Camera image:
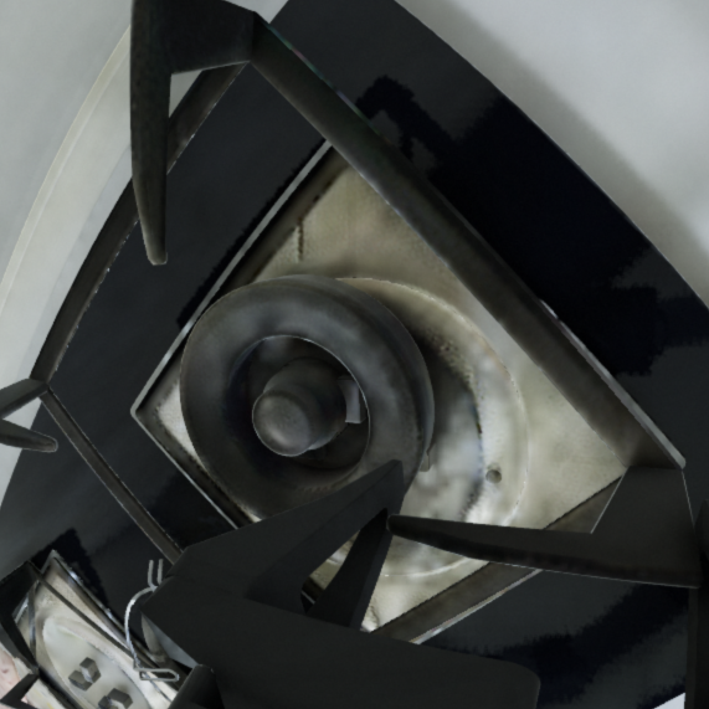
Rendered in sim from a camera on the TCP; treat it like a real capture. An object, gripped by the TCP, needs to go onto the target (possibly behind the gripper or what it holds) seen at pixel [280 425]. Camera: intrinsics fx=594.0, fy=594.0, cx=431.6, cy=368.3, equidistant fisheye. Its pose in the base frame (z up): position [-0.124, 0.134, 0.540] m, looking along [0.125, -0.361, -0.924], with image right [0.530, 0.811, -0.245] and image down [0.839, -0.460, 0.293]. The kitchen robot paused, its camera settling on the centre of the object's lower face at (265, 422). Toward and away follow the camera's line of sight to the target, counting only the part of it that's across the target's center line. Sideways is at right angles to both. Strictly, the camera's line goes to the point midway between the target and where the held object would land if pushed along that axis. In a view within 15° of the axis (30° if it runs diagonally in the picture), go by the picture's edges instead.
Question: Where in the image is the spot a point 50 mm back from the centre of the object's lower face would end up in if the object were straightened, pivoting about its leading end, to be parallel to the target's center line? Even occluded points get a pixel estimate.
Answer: (193, 478)

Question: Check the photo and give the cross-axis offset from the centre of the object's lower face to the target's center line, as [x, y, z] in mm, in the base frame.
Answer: [6.1, -14.1, 0.0]

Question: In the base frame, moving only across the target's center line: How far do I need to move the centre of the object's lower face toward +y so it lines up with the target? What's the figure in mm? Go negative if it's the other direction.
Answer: -14.1

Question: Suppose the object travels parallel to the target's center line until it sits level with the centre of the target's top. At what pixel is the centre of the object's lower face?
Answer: (295, 399)

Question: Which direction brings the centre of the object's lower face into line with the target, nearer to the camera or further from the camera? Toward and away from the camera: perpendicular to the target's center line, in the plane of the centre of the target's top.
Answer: Further

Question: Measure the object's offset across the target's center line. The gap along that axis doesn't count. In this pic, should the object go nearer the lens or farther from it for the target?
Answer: Farther

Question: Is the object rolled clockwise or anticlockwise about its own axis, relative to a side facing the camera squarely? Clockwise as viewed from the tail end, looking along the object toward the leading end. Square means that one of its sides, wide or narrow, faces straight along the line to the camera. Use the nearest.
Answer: Anticlockwise

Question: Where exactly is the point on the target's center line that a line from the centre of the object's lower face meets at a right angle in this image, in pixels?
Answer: (251, 449)

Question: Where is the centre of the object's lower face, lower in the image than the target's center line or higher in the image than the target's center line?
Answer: Higher

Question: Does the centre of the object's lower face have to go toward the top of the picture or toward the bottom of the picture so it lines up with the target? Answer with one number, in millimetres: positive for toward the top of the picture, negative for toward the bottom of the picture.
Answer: -4.8

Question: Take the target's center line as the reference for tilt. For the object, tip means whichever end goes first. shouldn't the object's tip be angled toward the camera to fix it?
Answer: no

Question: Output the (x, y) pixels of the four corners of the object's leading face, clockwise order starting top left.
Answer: (251, 7), (687, 474), (305, 693), (28, 380)

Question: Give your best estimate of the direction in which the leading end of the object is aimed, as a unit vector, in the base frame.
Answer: [0.01, 0.03, -1.00]
